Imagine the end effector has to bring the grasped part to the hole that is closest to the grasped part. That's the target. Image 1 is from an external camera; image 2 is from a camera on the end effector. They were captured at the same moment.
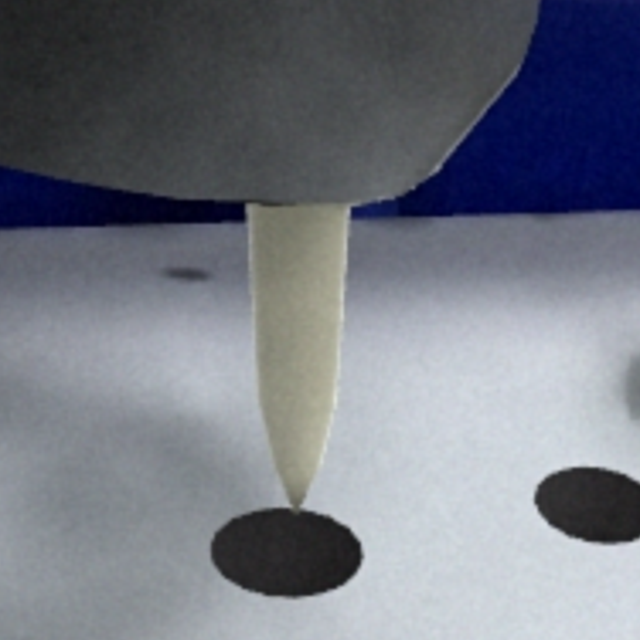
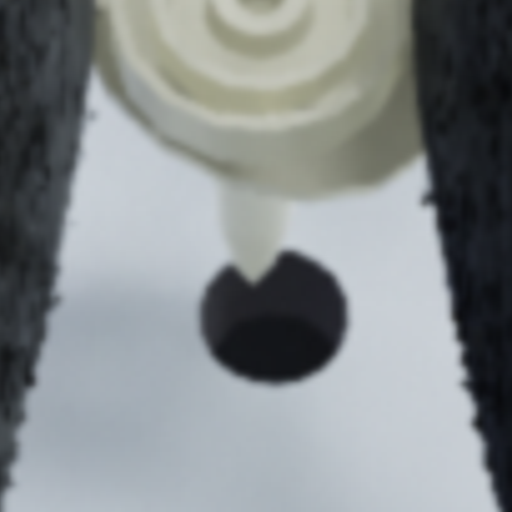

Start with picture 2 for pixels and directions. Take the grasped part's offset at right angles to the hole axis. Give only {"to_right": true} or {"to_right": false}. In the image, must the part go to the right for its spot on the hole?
{"to_right": true}

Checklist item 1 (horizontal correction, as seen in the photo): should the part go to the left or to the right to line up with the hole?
Right

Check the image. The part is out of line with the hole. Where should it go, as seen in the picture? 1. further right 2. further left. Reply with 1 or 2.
1

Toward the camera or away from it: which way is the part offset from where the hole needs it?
Away

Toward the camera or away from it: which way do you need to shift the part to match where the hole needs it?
Toward
